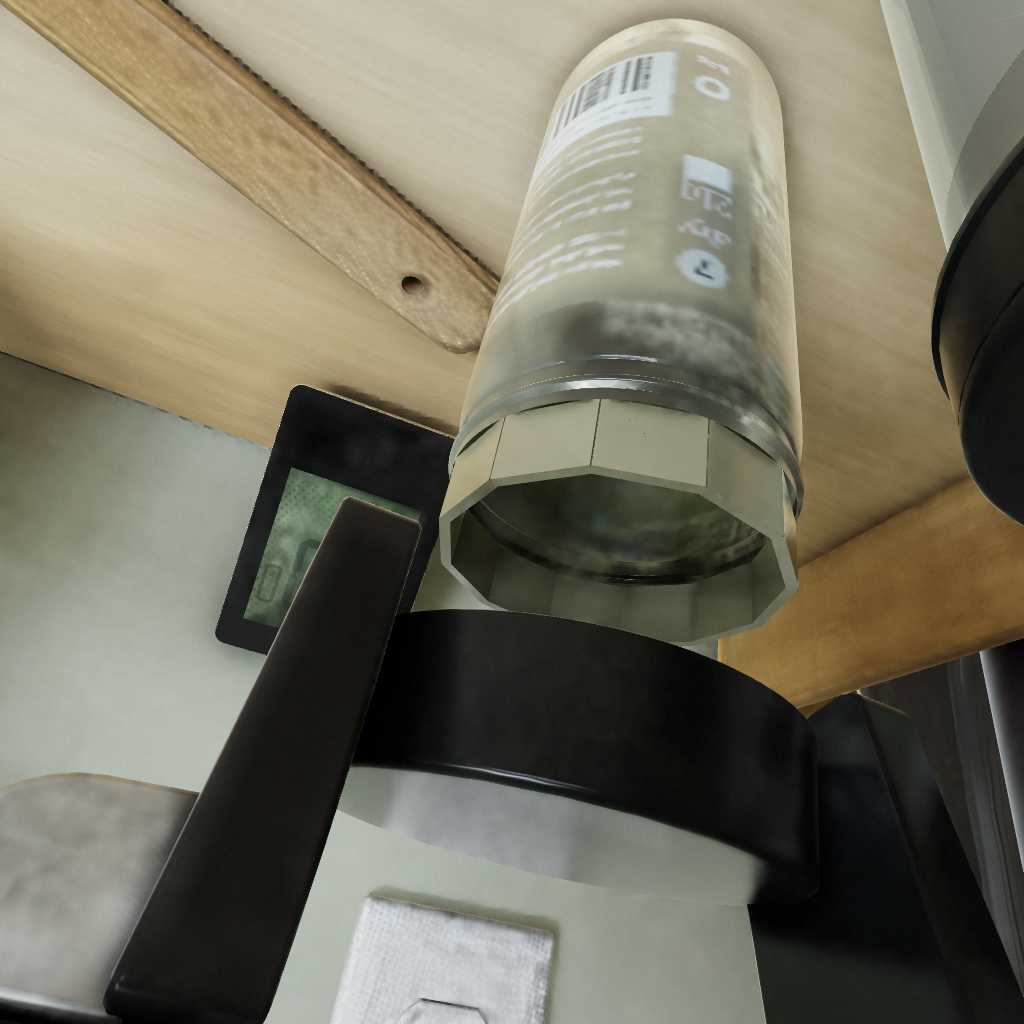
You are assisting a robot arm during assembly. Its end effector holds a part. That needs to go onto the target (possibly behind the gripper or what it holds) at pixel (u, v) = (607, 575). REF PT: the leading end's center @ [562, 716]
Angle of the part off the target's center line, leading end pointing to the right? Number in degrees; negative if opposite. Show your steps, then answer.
Leading end at [562, 716]
10 mm back along its center line: [546, 812]
If it were straight, that would be at [548, 813]
The difference has a component of 2.3 px to the left
At about 9.89 px/mm, that's 2.3 / 9.89 = 0.2 mm
Its tail end leans asin(0.2 / 10) = 1° that way, so its leading end points to the right
Answer: 1
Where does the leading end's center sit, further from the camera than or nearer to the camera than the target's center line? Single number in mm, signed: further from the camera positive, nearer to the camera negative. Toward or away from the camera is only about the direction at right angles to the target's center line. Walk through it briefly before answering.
Leading end at [562, 716], target at [607, 575]
Gap along the axis ≈ 19.3 mm
Pushed straight on, it lands at [584, 564]
Its miss has a component of 7.0 px nearer to the camera
Scale that way ≈ 3.82 px/mm
Offset = 7.0 / 3.82 = 1.8 mm
Answer: -1.8
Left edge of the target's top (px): [437, 550]
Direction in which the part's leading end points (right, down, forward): [0.21, -0.81, 0.55]
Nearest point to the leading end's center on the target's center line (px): [589, 726]
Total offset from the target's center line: 3.5 mm
